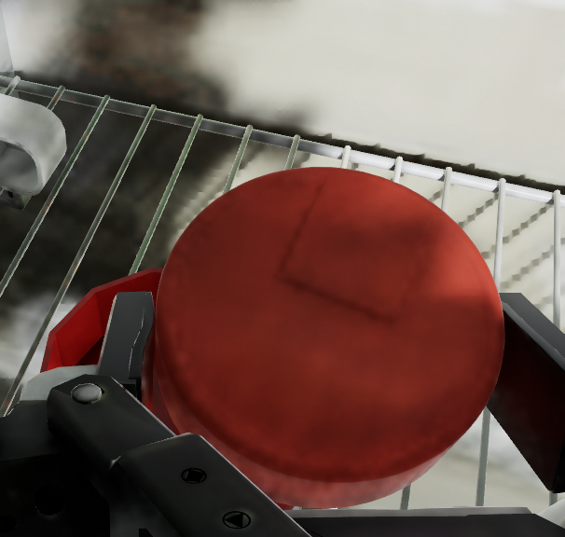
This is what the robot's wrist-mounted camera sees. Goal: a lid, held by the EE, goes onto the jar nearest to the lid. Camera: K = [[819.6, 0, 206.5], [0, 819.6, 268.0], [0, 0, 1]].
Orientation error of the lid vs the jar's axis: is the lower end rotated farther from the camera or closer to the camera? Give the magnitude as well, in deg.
11 deg farther
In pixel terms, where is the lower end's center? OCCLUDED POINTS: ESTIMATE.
x=313, y=351
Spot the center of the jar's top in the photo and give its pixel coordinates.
x=171, y=369
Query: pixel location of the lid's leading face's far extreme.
x=323, y=216
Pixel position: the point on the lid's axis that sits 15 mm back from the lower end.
x=323, y=322
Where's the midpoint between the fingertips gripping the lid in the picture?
x=310, y=319
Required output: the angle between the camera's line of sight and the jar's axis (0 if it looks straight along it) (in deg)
31
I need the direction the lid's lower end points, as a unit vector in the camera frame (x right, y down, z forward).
[-0.01, 0.46, 0.89]
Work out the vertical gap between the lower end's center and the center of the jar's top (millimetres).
11.9
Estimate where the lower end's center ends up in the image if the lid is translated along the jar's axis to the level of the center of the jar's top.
x=306, y=380
